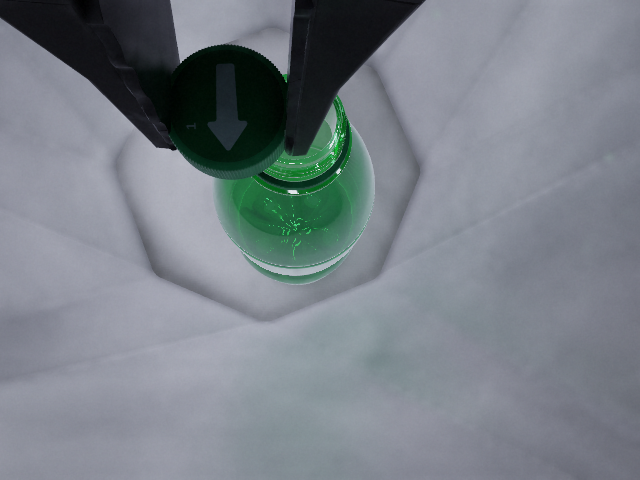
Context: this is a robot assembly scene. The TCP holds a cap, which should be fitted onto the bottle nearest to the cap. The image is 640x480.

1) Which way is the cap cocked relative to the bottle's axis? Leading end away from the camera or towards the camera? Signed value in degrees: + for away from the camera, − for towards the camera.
6
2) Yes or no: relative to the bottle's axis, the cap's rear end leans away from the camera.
No
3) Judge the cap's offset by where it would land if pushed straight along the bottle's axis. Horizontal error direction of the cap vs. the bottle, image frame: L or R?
L
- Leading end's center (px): [231, 120]
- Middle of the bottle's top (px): [294, 118]
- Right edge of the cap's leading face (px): [291, 112]
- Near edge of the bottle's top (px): [301, 164]
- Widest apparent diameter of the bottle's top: 97 px
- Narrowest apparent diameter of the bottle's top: 92 px
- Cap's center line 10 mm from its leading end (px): [227, 108]
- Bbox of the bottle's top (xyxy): [245, 72, 342, 164]
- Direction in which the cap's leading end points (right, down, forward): [-0.06, 0.06, 1.00]
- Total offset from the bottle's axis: 15.5 mm
